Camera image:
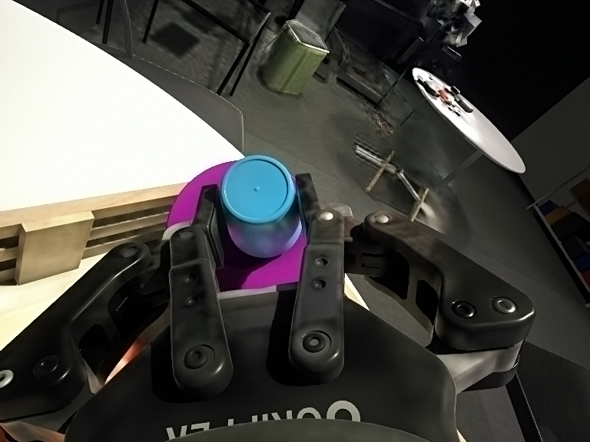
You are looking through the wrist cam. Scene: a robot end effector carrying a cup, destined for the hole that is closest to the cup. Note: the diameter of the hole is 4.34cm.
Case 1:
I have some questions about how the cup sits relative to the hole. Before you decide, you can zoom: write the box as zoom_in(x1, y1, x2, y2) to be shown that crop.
zoom_in(170, 120, 360, 310)
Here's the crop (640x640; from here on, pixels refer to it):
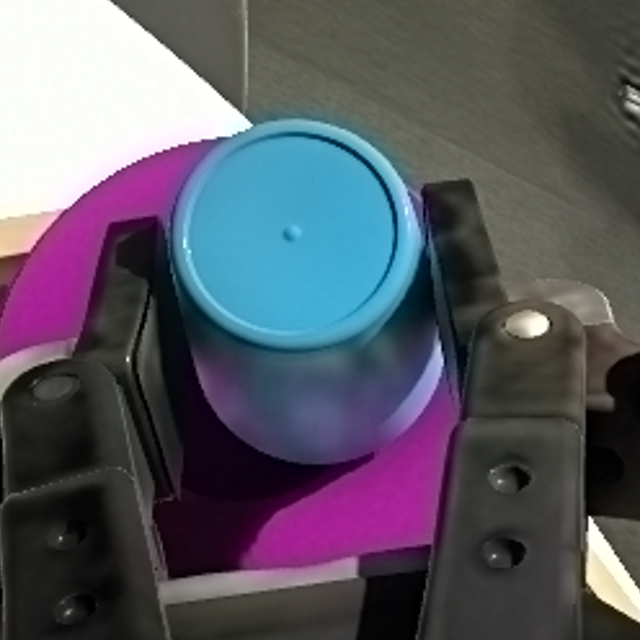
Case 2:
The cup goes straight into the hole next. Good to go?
Not yet. Shift the cup 13.2 mm left. Then slide it straight in.
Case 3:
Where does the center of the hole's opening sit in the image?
(244, 369)
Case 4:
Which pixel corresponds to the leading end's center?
(320, 340)
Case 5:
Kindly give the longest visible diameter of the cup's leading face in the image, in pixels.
251 px
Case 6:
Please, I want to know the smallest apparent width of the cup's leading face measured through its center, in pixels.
240 px
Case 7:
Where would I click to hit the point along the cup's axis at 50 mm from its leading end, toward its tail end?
(293, 240)
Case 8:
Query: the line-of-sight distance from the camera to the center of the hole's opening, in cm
20.4 cm
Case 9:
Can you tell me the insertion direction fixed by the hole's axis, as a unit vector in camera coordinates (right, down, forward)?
[-0.02, 0.27, 0.96]
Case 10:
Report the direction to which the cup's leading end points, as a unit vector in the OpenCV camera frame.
[-0.01, 0.25, 0.97]
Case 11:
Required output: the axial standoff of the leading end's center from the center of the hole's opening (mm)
3.3 mm
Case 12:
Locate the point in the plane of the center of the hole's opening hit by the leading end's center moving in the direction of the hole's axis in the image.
(321, 346)
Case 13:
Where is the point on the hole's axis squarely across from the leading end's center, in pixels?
(242, 364)
